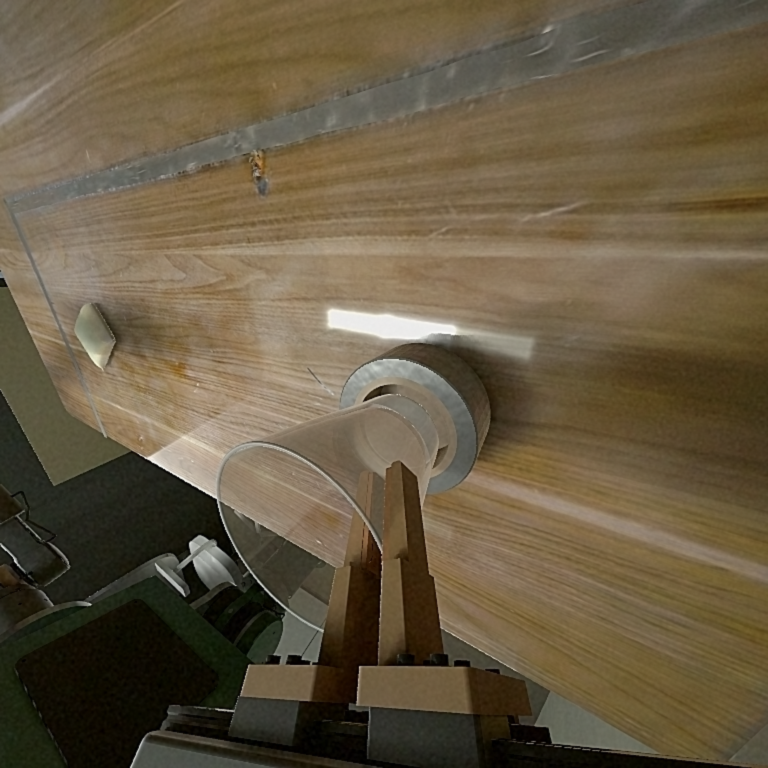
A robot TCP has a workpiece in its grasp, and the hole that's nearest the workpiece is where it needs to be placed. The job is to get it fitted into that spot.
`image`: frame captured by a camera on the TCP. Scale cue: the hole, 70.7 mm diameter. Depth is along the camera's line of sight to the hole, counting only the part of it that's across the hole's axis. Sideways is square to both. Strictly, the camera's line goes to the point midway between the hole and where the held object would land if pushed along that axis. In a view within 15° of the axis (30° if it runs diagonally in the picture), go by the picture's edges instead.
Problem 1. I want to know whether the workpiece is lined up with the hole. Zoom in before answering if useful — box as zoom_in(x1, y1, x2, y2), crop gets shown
zoom_in(230, 300, 550, 620)
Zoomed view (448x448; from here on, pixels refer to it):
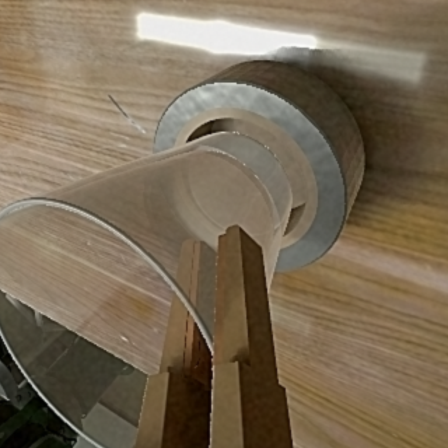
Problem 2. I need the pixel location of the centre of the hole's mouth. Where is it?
(238, 182)
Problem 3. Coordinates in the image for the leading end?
(236, 185)
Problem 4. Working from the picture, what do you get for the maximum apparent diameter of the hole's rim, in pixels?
140 px
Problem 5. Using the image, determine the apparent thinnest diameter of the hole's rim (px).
107 px
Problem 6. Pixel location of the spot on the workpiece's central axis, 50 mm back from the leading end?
(185, 239)
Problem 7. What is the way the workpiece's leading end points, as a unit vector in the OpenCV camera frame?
[0.46, -0.30, 0.84]
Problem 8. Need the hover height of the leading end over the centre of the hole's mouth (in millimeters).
3 mm
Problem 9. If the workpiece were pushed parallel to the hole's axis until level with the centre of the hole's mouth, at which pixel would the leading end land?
(239, 182)
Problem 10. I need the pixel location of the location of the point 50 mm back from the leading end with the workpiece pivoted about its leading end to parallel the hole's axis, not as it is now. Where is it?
(183, 244)
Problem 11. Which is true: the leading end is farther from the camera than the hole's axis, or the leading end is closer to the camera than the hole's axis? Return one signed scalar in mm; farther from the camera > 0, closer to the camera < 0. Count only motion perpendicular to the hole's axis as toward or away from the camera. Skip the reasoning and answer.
0
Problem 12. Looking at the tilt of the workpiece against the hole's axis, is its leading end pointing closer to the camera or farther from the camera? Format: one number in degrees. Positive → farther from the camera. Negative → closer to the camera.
3
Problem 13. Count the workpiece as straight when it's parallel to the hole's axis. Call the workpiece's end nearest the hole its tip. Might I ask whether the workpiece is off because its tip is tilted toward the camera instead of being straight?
No
